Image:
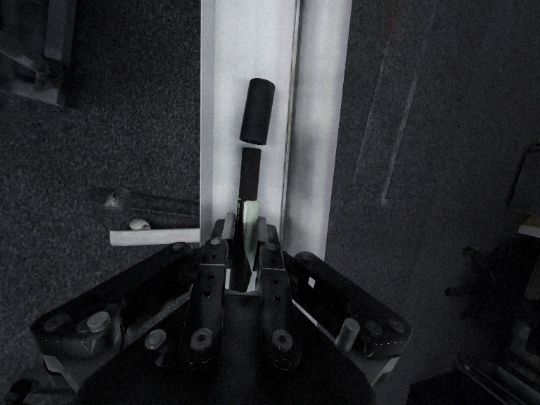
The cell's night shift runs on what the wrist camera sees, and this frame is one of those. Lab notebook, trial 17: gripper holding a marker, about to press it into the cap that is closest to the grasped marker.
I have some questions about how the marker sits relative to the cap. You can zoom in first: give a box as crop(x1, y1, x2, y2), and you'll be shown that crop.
crop(190, 120, 290, 220)
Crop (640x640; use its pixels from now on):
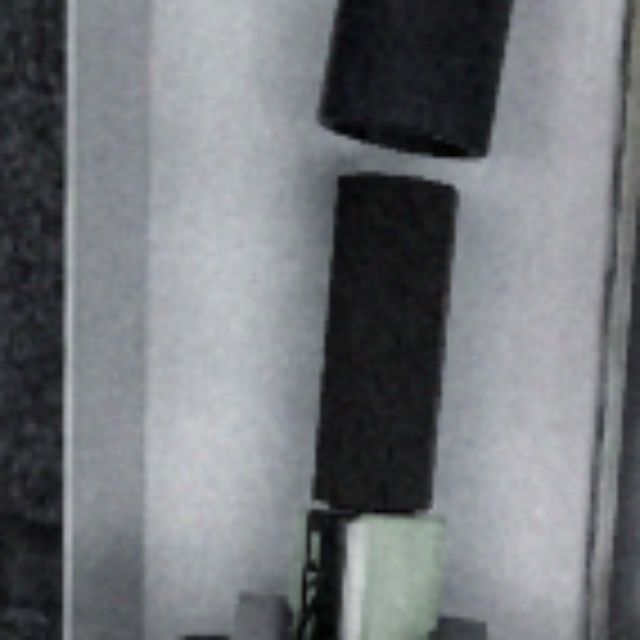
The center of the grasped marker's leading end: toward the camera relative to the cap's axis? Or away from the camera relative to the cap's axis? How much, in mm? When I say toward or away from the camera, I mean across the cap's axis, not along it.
Unclear from this view: somewhere between 5.0 mm toward and 10.0 mm away. I'd look again from closer, or from another side.
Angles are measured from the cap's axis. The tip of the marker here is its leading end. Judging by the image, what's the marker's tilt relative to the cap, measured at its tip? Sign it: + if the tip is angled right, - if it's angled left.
-5°
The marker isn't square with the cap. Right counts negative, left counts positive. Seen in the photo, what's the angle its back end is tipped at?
-5°
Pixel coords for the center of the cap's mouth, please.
(401, 140)
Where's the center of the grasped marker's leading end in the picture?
(399, 184)
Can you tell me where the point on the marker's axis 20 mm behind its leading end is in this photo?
(384, 364)
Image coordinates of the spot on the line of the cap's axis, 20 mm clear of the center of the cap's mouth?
(370, 323)
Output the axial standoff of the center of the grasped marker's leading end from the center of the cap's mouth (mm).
4.2
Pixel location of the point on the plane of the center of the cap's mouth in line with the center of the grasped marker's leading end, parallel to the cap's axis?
(405, 146)
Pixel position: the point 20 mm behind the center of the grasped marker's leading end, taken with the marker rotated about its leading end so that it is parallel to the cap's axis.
(368, 361)
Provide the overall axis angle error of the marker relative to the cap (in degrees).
6
